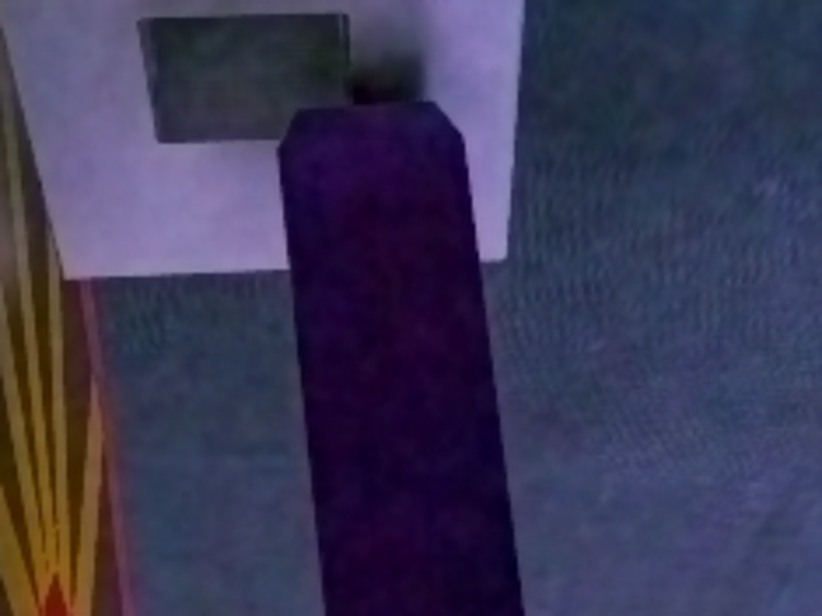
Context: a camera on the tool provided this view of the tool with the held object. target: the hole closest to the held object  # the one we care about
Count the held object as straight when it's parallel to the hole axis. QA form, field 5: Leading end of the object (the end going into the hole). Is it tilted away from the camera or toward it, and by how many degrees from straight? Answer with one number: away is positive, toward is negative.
2°
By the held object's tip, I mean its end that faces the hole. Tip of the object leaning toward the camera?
No
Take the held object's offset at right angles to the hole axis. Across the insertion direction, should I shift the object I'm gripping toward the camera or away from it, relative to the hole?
I should shift it toward the camera.
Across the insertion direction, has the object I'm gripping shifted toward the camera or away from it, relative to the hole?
It has shifted away from the camera.
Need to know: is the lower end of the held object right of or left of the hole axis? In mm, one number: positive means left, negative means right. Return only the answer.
-7.4
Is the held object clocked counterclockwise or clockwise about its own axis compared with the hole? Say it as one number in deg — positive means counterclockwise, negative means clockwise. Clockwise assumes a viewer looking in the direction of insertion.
1
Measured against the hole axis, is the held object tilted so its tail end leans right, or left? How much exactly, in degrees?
1° right
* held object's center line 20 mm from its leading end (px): (398, 411)
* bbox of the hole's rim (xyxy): [136, 12, 352, 144]
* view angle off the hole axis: 55°
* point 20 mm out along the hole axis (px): (270, 356)
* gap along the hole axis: 2.9 mm
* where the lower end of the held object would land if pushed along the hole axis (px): (364, 106)
